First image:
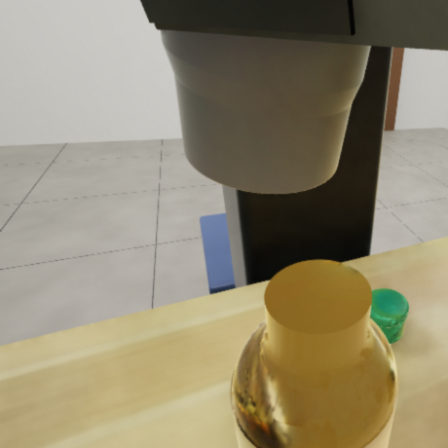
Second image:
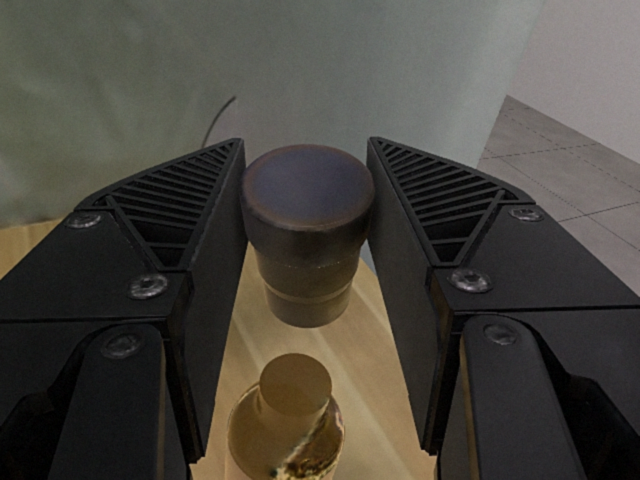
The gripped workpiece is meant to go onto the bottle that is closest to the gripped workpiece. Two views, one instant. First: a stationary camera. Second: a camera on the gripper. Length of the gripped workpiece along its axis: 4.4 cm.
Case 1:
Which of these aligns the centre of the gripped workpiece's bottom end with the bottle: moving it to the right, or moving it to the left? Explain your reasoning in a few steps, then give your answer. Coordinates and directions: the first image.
Bottom at (266, 152), bottle at (319, 291)
Gap along the axis ≈ 33.3 mm
Pushed straight on, it lands at (274, 290)
Its miss has a component of 44.9 px to the left
Scale that way ≈ 4.43 px/mm
Offset = 44.9 / 4.43 = 10.1 mm
Answer: Right
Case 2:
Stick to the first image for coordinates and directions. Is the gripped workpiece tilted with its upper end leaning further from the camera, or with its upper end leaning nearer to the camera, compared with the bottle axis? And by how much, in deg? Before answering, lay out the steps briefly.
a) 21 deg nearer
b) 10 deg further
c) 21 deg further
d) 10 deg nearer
If it were straight, the gripped workpiece would be seen about 71° from end-on
It's seen about 61° from end-on
Its upper end leans 71 - 61 = 10° nearer to the camera, so its bottom points further from the camera
Answer: d
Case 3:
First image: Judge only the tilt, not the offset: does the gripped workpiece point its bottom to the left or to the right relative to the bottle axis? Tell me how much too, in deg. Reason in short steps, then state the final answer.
Bottom at (266, 152)
10 mm back along its center line: (270, 99)
If it were straight, that would be at (263, 95)
The difference has a component of 7.6 px to the right
At about 6.24 px/mm, that's 7.6 / 6.24 = 1.2 mm
Its upper end leans asin(1.2 / 10) = 7° that way, so its bottom points to the left
Answer: 7 deg left
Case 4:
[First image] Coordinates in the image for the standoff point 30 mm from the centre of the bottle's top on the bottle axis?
(322, 172)
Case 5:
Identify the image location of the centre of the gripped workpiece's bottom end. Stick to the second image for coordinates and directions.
(307, 292)
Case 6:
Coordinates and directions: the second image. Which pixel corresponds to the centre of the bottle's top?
(295, 382)
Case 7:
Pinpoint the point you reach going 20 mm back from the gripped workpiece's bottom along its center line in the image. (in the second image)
(306, 250)
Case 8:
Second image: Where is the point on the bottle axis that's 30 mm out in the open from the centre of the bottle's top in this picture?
(307, 324)
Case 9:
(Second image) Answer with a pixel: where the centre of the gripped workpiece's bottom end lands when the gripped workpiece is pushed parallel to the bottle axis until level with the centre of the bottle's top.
(295, 357)
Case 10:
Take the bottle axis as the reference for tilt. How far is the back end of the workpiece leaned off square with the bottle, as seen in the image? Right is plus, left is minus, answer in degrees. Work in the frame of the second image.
-7°
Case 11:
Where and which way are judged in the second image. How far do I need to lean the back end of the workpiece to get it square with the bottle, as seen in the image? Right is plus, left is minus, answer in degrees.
7°
